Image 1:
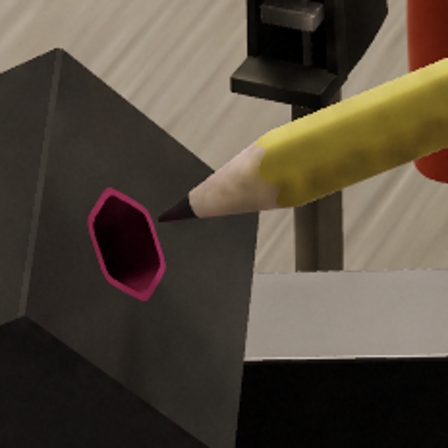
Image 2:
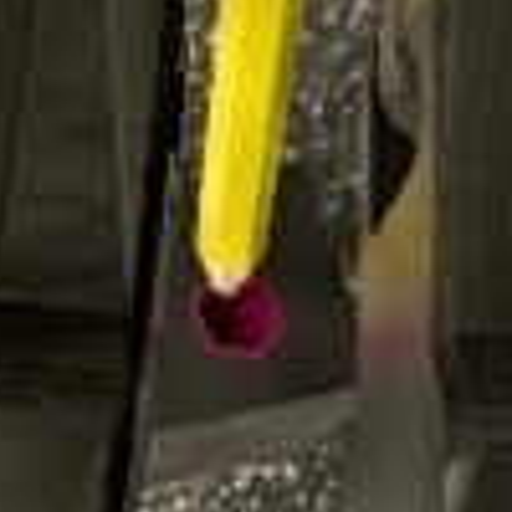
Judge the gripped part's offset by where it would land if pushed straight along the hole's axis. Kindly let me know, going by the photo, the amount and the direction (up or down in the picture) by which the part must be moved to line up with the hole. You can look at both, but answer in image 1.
Down, 1.0 mm

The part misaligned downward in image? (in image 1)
No

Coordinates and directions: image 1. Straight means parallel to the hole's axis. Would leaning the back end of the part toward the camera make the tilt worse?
No

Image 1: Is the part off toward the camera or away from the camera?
away from the camera

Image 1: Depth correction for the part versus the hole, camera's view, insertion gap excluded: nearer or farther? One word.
nearer

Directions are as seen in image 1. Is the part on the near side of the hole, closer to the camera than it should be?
No
